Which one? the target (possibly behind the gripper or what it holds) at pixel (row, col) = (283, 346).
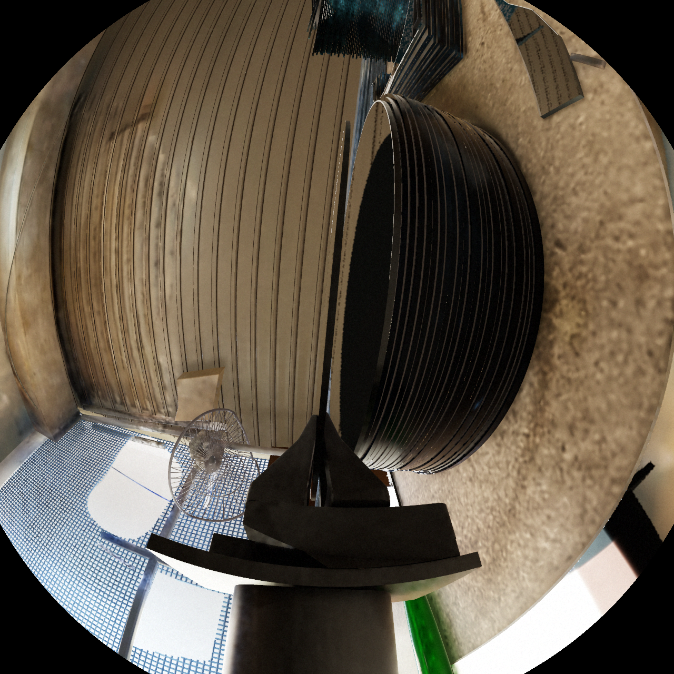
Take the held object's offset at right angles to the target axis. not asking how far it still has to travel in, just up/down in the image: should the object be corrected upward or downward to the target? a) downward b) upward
b
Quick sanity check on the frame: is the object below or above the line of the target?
Below
